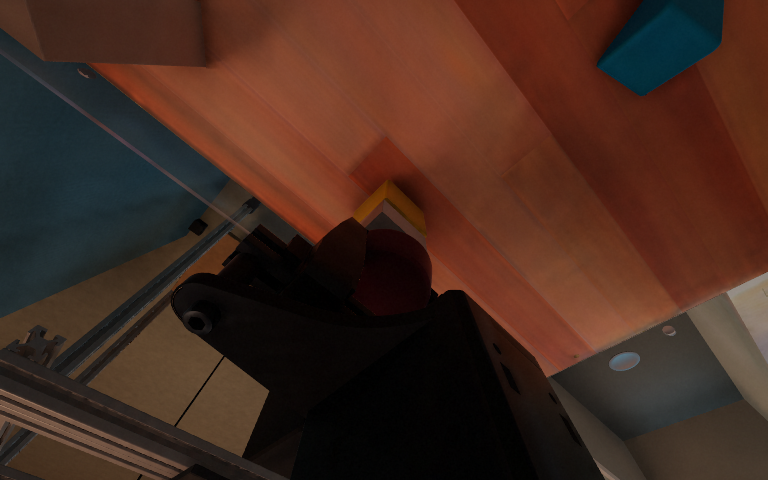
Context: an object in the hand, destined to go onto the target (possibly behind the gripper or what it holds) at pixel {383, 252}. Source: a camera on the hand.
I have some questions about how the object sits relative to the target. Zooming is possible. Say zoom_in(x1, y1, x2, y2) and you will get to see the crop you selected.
zoom_in(320, 190, 480, 350)
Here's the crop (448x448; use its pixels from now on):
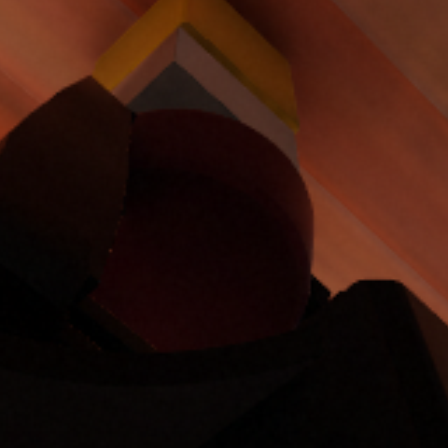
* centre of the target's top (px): (176, 174)
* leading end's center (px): (183, 219)
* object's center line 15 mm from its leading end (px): (173, 280)
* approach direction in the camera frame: [0.05, -0.49, 0.87]
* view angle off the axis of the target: 32 degrees
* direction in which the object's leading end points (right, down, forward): [0.10, -0.49, 0.87]
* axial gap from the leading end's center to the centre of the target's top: 8 mm
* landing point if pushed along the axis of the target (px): (185, 191)
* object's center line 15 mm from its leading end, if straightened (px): (178, 279)

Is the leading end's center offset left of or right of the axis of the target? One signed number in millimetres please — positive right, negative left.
2

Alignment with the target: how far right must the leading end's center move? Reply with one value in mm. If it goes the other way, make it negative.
-2

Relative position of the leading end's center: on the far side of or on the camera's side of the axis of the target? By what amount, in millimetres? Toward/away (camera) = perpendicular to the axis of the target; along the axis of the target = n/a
far side, 3 mm

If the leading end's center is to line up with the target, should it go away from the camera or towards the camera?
towards

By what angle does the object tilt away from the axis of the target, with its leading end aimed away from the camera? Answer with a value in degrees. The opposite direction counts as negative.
-1
